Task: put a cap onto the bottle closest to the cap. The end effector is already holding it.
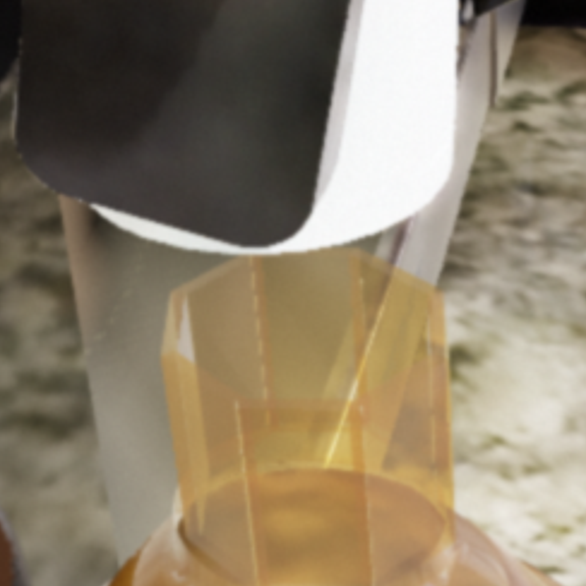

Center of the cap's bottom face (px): [255, 156]
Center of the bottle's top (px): [300, 323]
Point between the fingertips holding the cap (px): [220, 85]
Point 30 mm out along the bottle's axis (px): [273, 26]
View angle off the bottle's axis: 53°
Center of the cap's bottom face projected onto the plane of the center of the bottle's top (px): [273, 332]
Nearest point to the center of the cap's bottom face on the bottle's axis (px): [284, 146]
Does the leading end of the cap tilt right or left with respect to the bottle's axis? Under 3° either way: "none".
none
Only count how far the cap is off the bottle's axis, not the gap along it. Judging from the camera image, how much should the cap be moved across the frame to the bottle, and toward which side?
2.4 mm toward the right
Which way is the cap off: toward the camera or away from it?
Toward the camera, 1.2 mm.
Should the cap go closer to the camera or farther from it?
Farther
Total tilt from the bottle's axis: 1°
